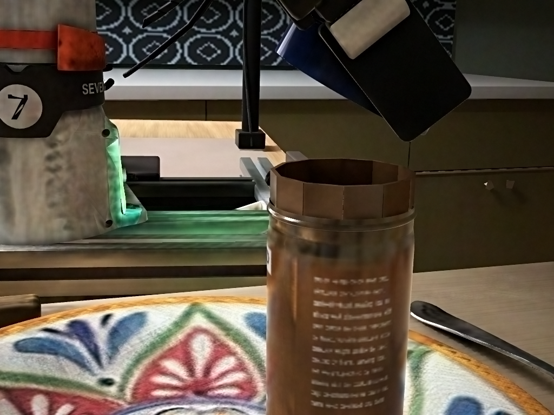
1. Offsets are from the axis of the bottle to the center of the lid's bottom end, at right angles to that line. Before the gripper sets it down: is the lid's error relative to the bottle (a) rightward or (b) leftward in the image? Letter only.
a
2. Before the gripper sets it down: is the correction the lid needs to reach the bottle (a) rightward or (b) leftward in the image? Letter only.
b
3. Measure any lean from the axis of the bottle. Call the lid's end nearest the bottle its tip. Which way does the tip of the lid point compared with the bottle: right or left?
Left
